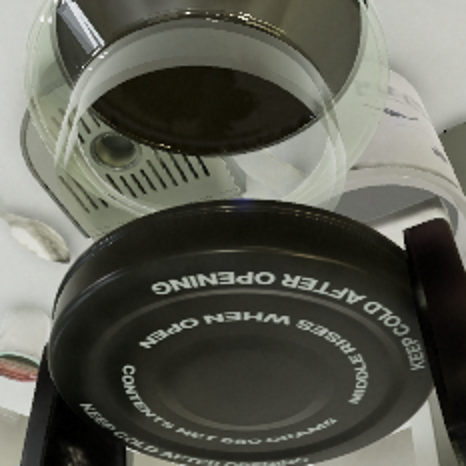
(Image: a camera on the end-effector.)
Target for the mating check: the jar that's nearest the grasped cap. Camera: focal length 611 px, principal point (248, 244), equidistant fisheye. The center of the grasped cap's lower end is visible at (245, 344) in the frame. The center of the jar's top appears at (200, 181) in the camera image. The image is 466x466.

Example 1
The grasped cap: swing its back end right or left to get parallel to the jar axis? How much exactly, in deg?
2 degrees right
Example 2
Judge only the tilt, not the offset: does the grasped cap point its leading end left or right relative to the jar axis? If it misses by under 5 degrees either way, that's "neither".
neither
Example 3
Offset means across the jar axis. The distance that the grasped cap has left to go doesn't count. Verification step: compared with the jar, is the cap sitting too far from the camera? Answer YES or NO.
YES
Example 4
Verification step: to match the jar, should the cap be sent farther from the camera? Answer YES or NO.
NO
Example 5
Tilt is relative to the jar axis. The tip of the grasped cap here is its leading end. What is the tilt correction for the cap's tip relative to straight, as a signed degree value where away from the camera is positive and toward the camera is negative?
-5°
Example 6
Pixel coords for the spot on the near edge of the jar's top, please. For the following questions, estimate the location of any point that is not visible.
(198, 54)
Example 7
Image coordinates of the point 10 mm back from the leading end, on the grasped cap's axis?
(245, 393)
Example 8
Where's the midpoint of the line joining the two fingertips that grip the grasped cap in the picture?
(243, 287)
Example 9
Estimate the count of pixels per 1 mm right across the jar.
4.9
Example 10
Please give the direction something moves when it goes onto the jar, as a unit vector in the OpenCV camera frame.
[-0.02, -0.76, 0.65]
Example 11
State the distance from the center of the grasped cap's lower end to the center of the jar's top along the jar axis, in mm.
35
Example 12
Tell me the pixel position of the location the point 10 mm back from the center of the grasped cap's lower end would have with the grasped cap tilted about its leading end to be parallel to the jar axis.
(246, 395)
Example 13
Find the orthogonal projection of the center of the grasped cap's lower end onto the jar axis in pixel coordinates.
(194, 327)
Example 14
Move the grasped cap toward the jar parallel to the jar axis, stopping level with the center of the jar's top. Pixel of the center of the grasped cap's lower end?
(242, 200)
